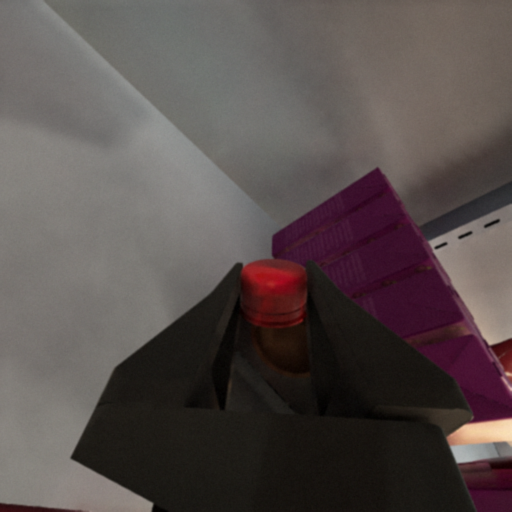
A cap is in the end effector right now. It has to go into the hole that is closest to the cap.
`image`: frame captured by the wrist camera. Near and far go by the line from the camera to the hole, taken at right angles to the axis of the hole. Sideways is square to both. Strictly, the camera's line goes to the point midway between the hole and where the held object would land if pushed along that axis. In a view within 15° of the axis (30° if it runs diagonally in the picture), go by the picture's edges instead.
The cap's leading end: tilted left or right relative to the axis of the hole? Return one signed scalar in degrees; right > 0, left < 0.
20

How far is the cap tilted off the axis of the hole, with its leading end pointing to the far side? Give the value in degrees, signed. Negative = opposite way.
-20
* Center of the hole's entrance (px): [291, 335]
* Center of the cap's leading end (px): [273, 309]
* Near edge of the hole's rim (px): [277, 367]
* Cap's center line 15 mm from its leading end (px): [273, 280]
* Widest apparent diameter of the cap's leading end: 70 px
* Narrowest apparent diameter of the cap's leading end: 35 px
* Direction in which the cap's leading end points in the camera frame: [0.00, 0.95, 0.32]
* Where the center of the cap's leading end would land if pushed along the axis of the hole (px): [265, 327]
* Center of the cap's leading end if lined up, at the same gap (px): [301, 317]
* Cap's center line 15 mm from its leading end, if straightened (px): [281, 289]
